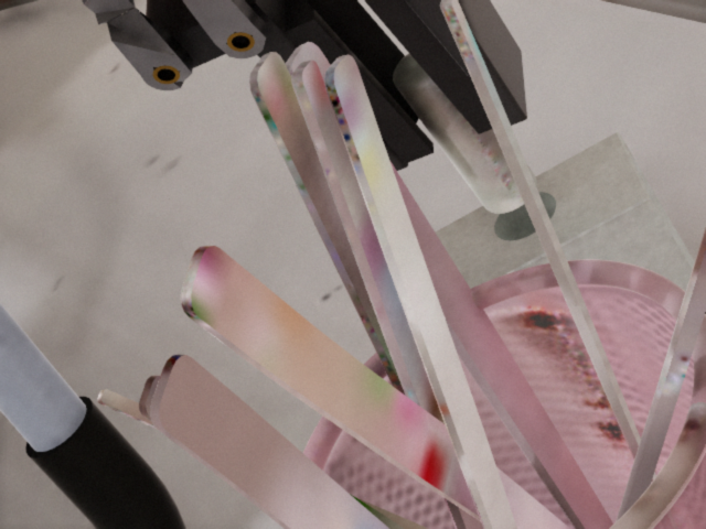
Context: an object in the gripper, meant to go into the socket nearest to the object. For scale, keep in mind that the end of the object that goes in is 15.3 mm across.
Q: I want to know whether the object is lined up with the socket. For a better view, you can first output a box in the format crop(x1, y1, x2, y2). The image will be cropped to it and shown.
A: crop(370, 50, 610, 290)
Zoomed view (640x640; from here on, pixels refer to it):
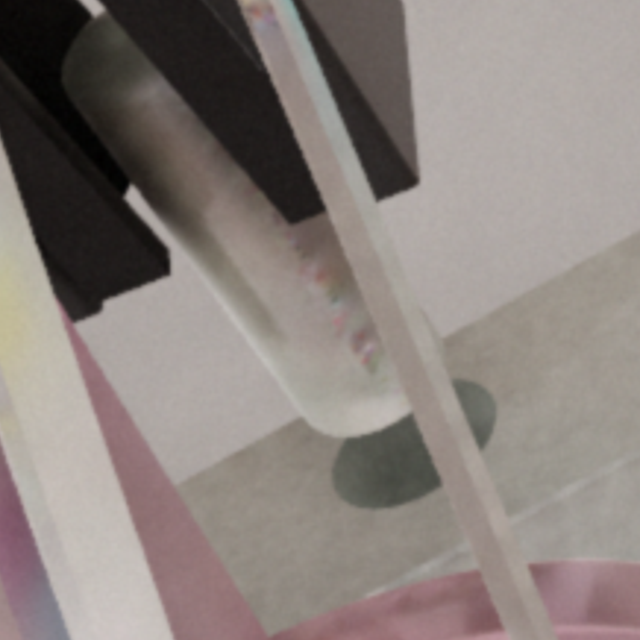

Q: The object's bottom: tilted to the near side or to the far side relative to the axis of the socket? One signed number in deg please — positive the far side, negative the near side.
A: 4

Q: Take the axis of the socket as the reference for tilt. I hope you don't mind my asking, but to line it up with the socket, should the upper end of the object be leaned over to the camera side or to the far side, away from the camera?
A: Far side

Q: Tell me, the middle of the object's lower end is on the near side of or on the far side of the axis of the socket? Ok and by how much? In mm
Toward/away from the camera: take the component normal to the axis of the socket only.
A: 0.3 mm to the near side

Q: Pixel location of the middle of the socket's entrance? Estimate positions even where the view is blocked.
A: [413, 443]

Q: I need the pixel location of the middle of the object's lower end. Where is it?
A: [380, 388]

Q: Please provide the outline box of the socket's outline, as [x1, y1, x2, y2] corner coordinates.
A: [332, 380, 496, 509]

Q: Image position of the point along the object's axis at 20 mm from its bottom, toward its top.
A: [282, 243]

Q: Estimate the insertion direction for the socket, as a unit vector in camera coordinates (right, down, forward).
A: [0.50, 0.69, 0.53]

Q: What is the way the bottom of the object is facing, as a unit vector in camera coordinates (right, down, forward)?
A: [0.50, 0.64, 0.59]

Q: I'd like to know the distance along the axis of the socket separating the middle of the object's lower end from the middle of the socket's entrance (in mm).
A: 7.5

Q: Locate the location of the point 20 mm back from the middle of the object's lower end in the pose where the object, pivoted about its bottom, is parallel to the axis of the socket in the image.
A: [281, 233]

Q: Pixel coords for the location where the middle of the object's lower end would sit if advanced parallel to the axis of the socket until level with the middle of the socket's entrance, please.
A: [416, 444]

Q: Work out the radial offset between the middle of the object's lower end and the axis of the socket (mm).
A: 0.3
